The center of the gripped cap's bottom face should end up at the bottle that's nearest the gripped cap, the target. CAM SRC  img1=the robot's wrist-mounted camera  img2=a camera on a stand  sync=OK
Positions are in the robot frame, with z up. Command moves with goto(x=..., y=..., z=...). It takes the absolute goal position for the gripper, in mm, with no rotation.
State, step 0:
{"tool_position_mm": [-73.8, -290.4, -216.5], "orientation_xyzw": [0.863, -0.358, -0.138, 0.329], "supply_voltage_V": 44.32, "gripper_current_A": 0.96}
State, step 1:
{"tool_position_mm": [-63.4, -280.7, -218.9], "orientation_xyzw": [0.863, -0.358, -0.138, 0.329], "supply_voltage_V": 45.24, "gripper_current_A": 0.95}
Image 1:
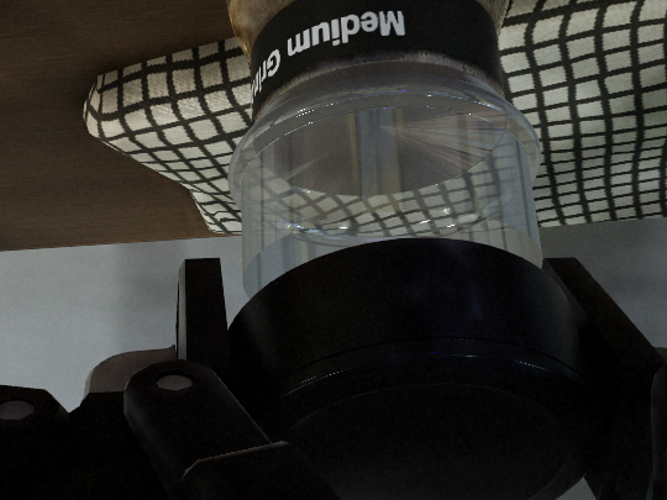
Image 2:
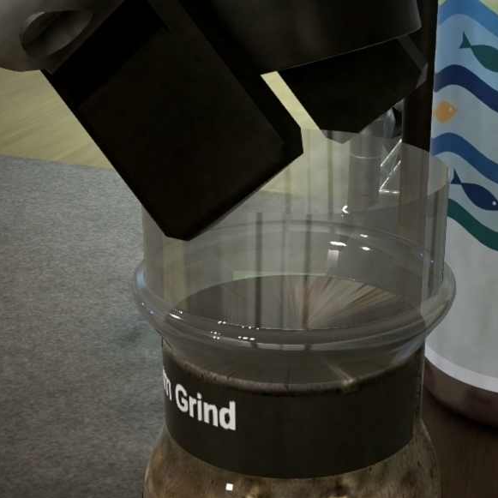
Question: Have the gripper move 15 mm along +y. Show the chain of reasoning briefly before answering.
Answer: Now at [-63.4, -280.7, -218.9]
Move by [0.0, 15.0, 0.0]
x: -63.4 + 0.0 = -63.4
y: -280.7 + 15.0 = -265.7
z: -218.9 + 0.0 = -218.9
So: goto(x=-63.4, y=-265.7, z=-218.9)
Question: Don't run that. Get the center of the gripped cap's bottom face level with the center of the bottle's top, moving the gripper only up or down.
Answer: goto(x=-63.4, y=-280.7, z=-251.2)
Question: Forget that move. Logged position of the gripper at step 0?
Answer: [-73.8, -290.4, -216.5]
